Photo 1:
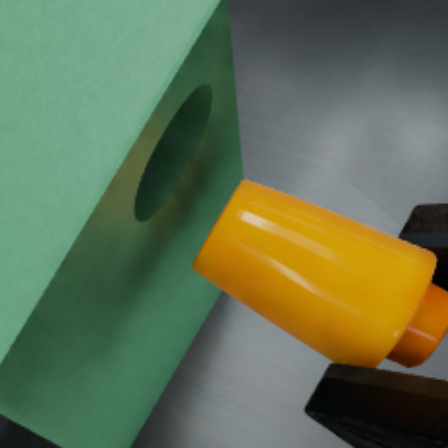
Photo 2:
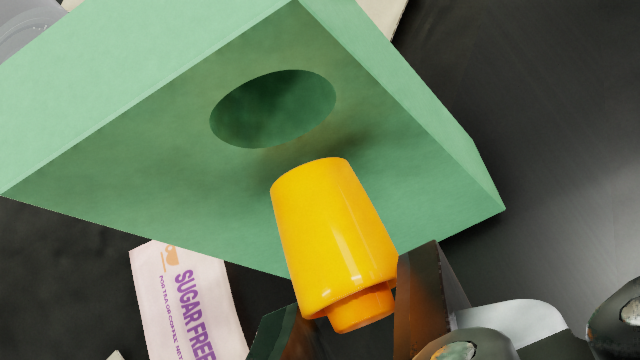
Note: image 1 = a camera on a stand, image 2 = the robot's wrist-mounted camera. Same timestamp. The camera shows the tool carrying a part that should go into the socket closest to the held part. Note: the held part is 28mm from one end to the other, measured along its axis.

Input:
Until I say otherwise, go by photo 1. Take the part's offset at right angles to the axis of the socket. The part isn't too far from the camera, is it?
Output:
Yes, it is.
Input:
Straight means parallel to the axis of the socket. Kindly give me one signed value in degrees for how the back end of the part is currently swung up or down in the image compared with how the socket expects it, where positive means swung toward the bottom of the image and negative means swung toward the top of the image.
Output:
+3°
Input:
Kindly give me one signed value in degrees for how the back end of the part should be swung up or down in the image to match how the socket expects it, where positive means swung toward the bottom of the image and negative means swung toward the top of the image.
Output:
-3°
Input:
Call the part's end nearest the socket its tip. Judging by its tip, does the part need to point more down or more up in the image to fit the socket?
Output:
down
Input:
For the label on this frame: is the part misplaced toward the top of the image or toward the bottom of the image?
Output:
Bottom
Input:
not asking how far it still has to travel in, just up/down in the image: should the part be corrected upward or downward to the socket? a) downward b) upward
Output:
b
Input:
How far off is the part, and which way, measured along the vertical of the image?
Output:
6.3 mm toward the bottom
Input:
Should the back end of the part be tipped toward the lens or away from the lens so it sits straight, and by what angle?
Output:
Toward the lens, 8°
